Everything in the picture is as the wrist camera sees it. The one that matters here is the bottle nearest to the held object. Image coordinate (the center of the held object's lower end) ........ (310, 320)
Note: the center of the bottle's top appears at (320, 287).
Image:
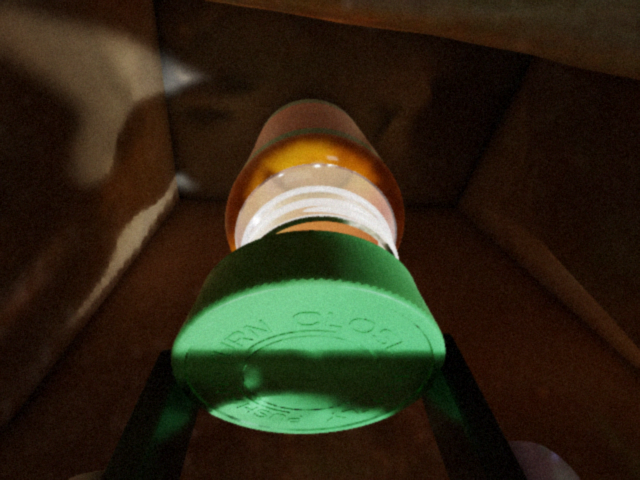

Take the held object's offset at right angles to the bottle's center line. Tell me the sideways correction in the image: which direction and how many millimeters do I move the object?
Right, 4 mm
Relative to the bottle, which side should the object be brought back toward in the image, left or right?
Right
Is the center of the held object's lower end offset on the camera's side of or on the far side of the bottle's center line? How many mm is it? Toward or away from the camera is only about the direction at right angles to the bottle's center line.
Camera's side, 3 mm
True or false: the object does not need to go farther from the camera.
False
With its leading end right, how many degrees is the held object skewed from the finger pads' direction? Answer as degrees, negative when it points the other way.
+1
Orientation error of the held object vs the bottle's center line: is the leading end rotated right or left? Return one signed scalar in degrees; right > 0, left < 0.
+1
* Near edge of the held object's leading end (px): (303, 230)
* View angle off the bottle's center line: 44 degrees
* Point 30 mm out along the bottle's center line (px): (326, 360)
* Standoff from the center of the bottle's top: 18 mm
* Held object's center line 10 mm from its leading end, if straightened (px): (311, 348)
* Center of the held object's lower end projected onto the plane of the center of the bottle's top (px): (309, 282)
